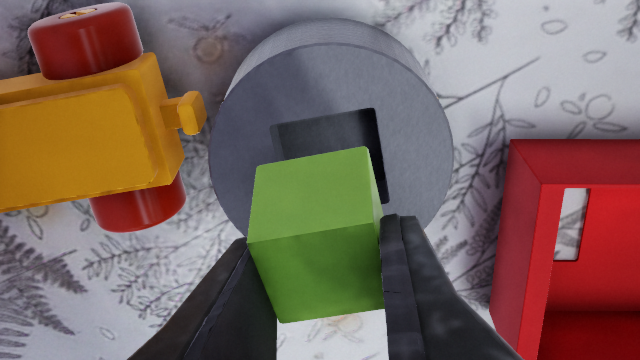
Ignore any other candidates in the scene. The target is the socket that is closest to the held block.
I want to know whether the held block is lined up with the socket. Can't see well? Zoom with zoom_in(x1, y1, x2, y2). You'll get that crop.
zoom_in(180, 10, 500, 330)
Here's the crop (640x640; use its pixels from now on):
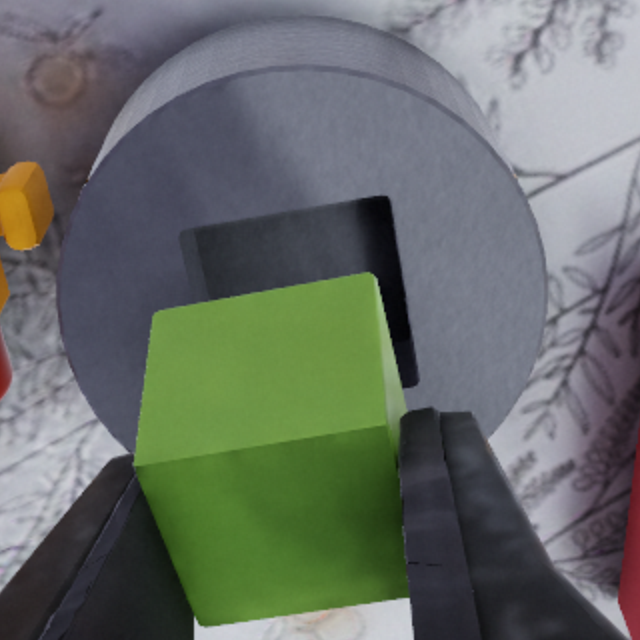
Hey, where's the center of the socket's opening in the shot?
(301, 310)
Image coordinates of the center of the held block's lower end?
(286, 374)
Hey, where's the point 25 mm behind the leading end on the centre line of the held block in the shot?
(286, 535)
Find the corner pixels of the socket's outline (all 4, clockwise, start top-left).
(176, 230), (389, 193), (420, 385), (220, 418)
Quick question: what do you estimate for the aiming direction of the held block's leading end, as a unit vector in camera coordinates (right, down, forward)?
[0.00, -0.62, 0.78]
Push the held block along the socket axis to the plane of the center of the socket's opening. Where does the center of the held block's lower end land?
(287, 295)
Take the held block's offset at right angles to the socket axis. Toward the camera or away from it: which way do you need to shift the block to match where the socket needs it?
Away
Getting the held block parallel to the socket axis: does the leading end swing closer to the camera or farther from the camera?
farther
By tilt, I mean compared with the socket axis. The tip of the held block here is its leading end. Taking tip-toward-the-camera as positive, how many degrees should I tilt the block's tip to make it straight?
-14 degrees
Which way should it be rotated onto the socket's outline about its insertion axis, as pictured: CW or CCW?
CW
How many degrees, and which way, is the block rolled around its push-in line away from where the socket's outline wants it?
2° counterclockwise.
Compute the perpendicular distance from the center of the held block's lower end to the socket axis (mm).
3 mm
